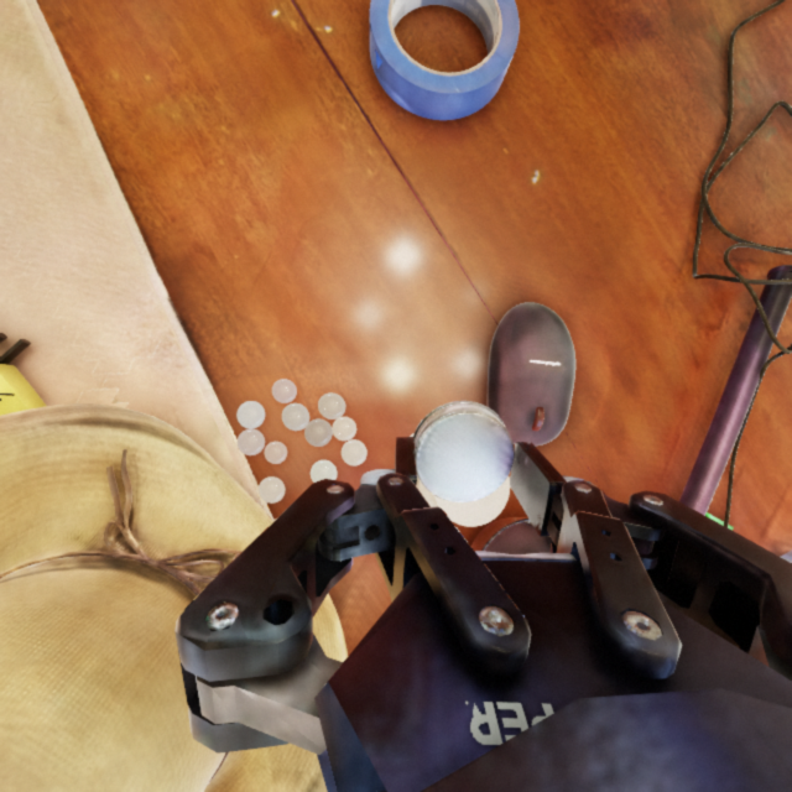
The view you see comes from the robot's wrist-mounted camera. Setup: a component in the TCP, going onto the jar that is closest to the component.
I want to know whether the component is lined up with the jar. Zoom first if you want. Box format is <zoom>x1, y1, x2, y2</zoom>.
<zoom>300, 260, 610, 570</zoom>
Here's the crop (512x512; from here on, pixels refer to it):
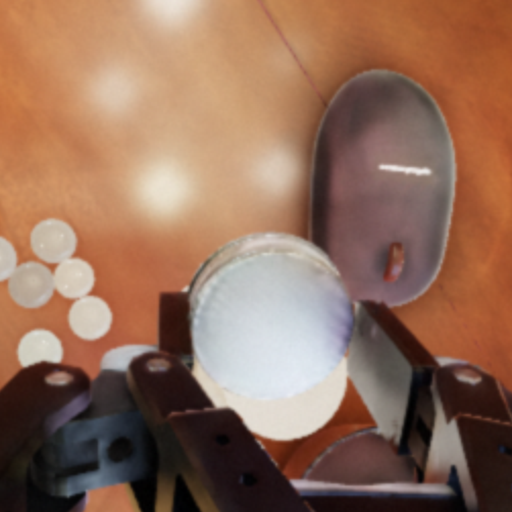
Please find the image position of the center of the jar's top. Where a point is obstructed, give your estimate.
x=284, y=374
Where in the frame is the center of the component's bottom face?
x=264, y=309
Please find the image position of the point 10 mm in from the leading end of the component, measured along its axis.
x=271, y=326
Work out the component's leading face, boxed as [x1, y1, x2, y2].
[184, 231, 344, 380]
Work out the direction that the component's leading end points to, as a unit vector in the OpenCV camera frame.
[-0.02, -0.31, 0.95]
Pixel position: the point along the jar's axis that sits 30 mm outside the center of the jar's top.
x=318, y=400
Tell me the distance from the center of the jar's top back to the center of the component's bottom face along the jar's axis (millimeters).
13.6 mm
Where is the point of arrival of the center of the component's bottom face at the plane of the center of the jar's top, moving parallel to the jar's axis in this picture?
x=253, y=304
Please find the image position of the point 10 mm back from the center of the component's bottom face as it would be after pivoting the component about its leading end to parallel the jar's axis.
x=273, y=313
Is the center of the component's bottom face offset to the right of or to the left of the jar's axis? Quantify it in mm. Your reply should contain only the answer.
Left, 9.3 mm
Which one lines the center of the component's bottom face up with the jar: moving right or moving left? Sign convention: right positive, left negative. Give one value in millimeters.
9.3
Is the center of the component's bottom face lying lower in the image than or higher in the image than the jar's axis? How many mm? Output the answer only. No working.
Higher, 20.5 mm
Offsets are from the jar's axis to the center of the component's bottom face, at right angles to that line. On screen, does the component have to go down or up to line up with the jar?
Down
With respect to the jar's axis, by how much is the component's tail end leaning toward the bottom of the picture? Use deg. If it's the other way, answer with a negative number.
19
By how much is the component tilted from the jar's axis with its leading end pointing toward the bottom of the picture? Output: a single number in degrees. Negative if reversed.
-19
